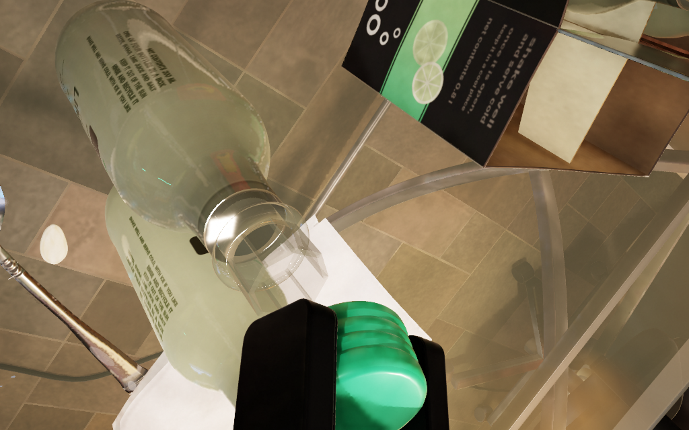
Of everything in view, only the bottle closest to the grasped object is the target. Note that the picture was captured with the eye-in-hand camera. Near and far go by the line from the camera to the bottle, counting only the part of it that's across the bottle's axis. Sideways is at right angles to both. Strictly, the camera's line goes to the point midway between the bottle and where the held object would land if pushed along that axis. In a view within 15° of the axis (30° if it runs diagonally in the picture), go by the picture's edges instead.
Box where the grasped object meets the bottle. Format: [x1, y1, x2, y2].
[200, 190, 440, 430]
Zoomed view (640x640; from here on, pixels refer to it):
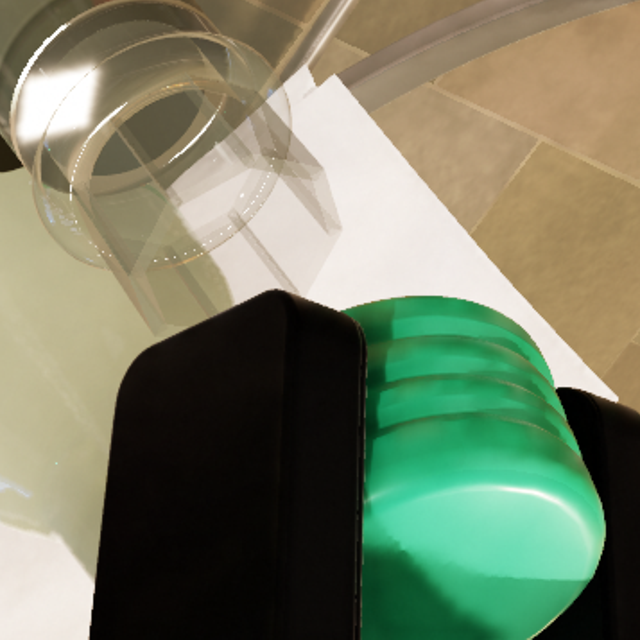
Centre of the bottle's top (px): x=239, y=252
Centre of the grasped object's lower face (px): x=383, y=406
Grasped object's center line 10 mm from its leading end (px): x=414, y=510
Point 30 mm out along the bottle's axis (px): x=414, y=484
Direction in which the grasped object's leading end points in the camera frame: [-0.23, -0.62, 0.75]
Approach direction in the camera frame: [-0.50, -0.50, 0.71]
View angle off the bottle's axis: 46°
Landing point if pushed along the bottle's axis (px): x=253, y=238

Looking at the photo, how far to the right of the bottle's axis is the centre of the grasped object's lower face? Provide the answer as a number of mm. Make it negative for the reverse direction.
+1.7

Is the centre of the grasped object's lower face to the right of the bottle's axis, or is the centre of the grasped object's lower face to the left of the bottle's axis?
Right

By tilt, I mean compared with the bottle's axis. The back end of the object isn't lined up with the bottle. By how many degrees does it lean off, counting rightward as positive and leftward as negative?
-16°

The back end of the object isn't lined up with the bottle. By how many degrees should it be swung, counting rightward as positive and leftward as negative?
+16°

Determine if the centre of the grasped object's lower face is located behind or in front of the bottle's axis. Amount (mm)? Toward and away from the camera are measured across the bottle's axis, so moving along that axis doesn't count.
0.3 mm in front
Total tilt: 17°
